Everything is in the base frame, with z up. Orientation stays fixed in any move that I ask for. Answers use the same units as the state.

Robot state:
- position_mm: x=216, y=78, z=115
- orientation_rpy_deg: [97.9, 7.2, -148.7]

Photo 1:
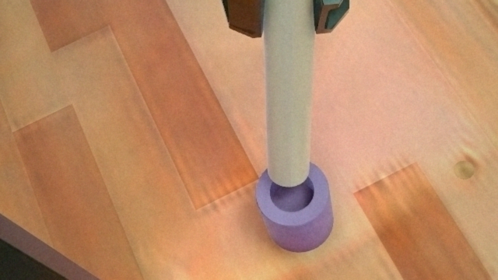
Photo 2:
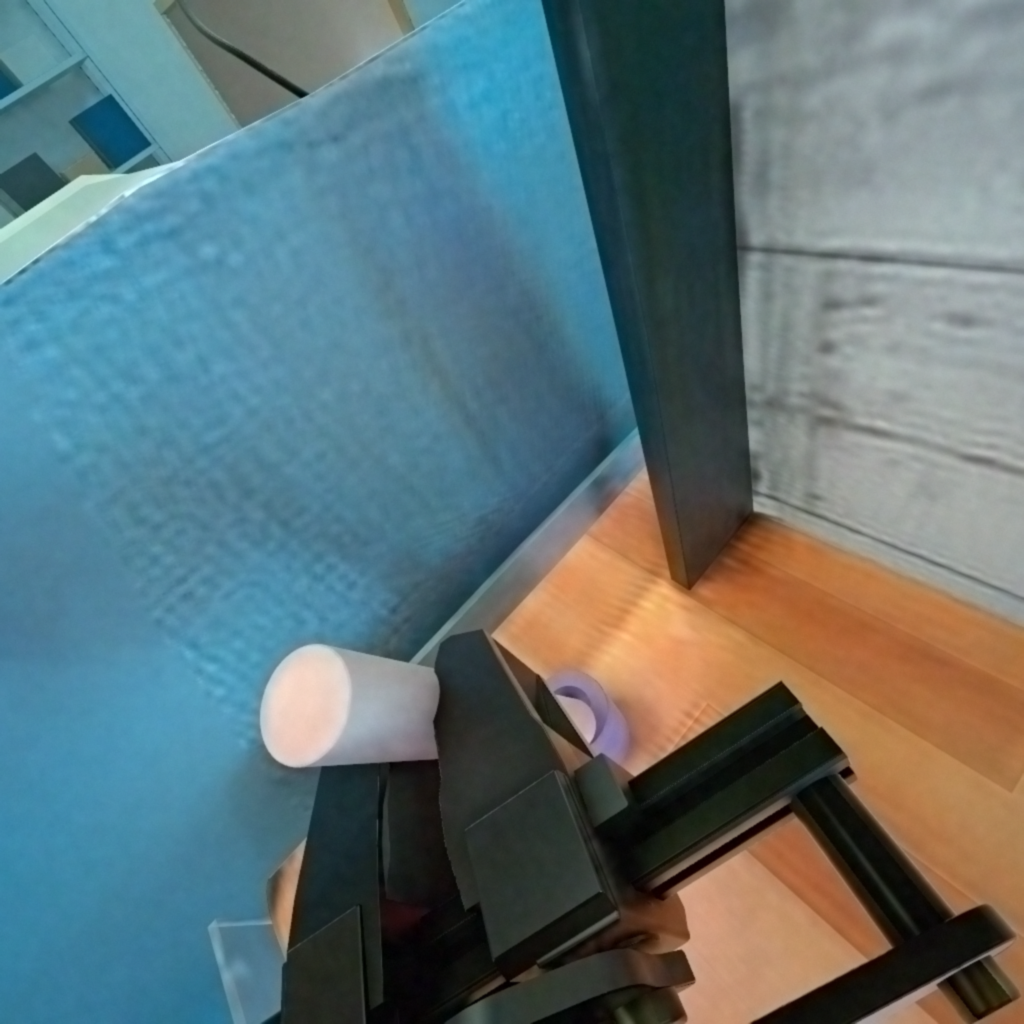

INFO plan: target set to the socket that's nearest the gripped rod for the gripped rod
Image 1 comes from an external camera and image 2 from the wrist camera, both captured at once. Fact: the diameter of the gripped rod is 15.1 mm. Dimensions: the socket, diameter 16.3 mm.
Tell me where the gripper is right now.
x=216, y=78, z=115
